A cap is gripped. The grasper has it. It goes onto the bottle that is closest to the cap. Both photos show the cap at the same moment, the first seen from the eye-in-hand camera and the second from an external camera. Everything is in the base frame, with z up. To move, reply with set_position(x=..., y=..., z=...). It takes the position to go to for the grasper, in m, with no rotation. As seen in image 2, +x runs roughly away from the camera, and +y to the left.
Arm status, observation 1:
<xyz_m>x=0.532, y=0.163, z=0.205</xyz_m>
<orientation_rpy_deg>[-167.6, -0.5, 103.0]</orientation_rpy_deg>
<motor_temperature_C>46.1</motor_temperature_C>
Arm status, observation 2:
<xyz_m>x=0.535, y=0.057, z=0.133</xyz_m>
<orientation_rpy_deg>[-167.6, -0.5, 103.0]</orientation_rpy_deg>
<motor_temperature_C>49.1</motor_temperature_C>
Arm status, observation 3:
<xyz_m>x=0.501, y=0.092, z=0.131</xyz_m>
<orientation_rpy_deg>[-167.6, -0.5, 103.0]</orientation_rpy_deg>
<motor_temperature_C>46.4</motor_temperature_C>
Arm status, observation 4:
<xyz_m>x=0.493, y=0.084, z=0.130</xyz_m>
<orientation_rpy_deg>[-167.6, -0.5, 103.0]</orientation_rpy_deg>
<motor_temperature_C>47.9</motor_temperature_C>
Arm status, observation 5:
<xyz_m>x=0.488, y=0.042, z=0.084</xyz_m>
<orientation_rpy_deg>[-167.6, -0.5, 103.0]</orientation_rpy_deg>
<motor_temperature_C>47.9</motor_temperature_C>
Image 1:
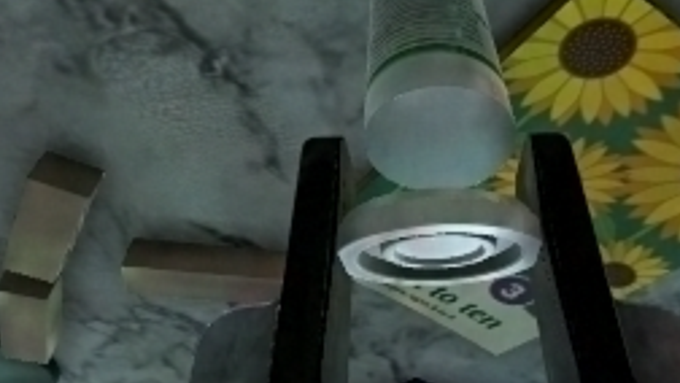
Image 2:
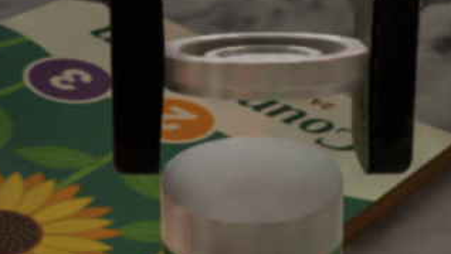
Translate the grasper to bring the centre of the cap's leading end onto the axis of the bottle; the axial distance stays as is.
set_position(x=0.485, y=0.043, z=0.084)
